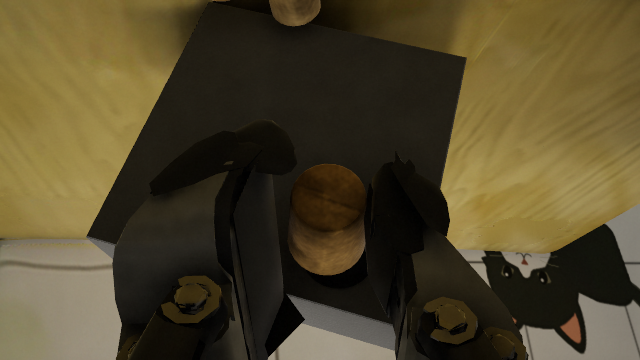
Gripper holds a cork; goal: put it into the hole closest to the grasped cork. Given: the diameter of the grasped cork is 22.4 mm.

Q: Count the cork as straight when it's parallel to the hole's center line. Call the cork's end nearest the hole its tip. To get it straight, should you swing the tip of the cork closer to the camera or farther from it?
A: closer
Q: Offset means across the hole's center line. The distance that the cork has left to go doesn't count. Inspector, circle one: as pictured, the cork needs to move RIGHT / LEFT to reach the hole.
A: Right
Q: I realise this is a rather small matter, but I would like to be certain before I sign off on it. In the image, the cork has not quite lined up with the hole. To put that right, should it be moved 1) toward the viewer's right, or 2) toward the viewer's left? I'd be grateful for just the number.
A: 1
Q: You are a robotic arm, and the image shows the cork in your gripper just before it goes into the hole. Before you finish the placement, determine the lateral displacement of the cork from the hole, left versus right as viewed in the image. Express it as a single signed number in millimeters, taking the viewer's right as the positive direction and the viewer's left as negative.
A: -3.7 mm
